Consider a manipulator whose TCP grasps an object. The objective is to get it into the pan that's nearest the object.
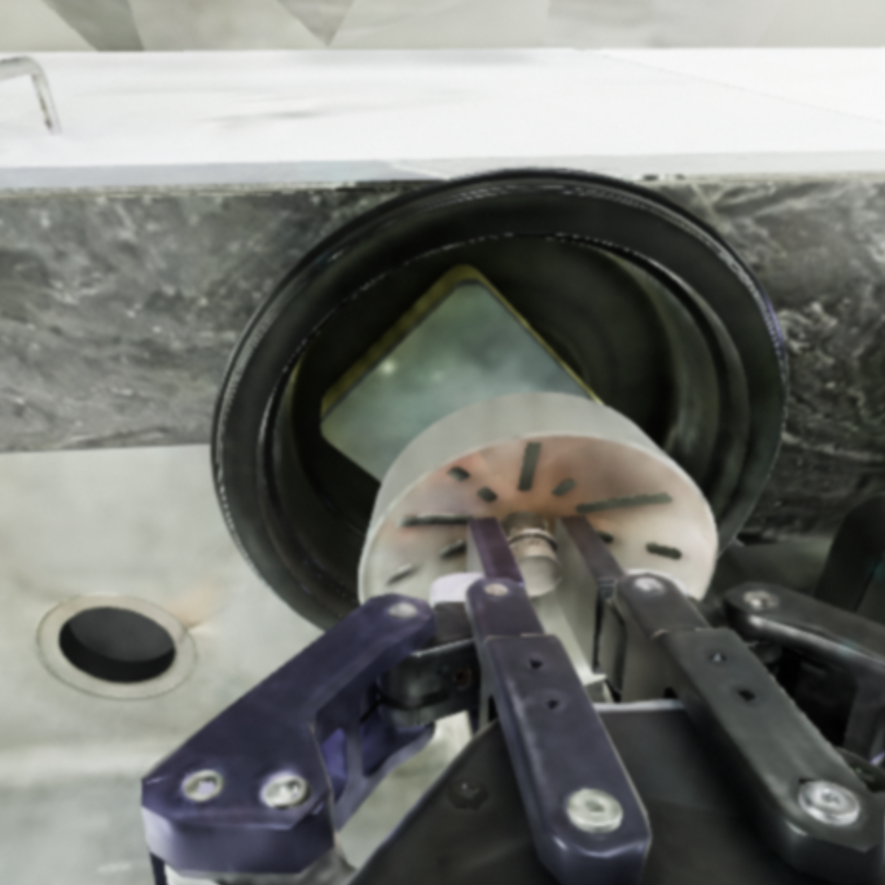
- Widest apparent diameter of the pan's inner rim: 505 px
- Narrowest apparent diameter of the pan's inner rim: 407 px
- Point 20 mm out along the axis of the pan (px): (516, 527)
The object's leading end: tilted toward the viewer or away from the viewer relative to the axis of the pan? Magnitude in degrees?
1 degree away
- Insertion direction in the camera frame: [-0.08, -0.60, 0.80]
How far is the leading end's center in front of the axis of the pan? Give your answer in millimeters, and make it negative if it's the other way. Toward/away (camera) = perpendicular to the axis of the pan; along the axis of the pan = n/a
+9.5
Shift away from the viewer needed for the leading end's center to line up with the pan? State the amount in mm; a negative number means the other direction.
+9.5
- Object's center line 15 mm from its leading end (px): (529, 561)
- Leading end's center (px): (519, 524)
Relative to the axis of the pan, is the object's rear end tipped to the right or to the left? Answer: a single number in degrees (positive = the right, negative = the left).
-2
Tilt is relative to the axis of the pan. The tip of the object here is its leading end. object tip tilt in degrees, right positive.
2
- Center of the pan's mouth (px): (504, 487)
